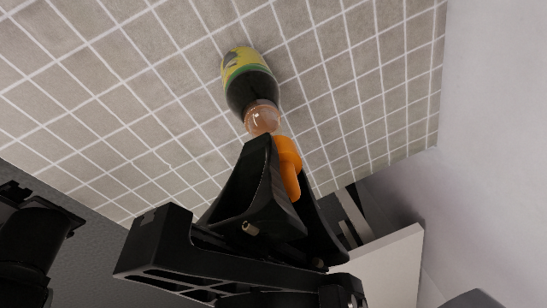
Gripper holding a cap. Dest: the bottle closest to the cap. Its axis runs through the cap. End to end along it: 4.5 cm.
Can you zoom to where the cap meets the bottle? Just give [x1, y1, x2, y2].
[200, 80, 330, 210]
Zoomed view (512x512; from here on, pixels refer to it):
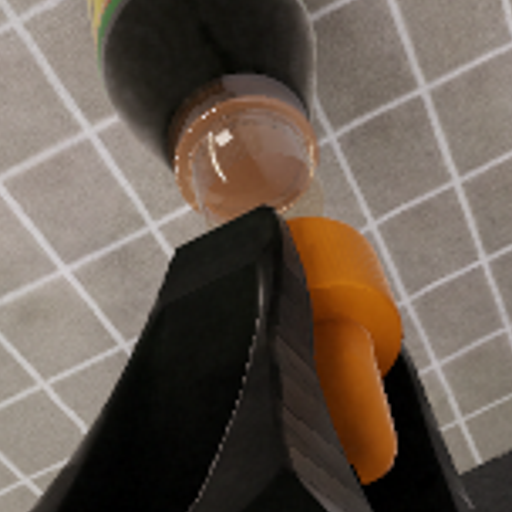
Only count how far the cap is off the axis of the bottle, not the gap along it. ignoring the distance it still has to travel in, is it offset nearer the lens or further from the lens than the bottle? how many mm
further from the lens, 2 mm
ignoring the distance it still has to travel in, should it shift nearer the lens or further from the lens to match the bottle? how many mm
nearer the lens, 2 mm
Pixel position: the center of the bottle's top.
(250, 171)
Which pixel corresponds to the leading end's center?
(295, 286)
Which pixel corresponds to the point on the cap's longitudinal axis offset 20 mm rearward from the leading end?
(324, 359)
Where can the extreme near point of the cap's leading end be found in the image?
(271, 221)
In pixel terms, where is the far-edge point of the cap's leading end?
(317, 343)
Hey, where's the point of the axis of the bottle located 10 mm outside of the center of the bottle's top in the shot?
(260, 196)
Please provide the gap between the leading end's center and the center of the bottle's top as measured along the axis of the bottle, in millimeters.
38 mm
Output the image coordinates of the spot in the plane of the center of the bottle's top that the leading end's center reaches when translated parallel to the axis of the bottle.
(254, 177)
